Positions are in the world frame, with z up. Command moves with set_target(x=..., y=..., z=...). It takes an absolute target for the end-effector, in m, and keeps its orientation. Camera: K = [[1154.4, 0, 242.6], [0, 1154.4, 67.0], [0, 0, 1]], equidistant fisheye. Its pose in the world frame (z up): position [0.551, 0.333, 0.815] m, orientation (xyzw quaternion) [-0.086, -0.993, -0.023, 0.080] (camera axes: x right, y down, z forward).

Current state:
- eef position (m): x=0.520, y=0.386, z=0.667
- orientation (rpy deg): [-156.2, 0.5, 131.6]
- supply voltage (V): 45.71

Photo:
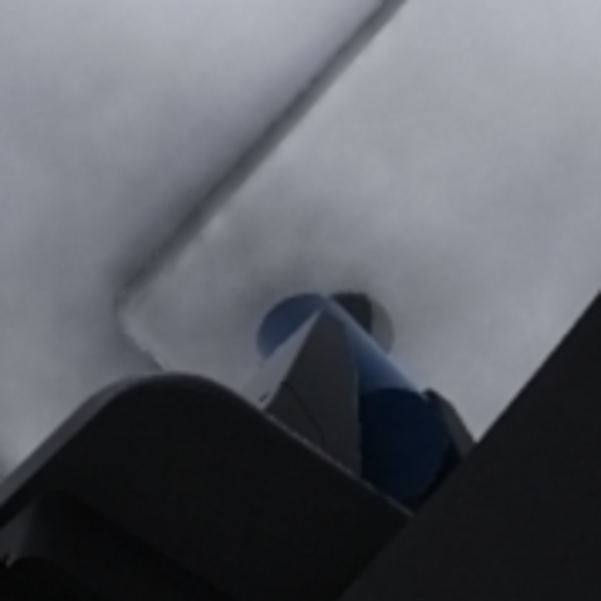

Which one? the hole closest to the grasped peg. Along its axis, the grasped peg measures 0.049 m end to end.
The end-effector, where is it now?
x=0.520, y=0.386, z=0.667
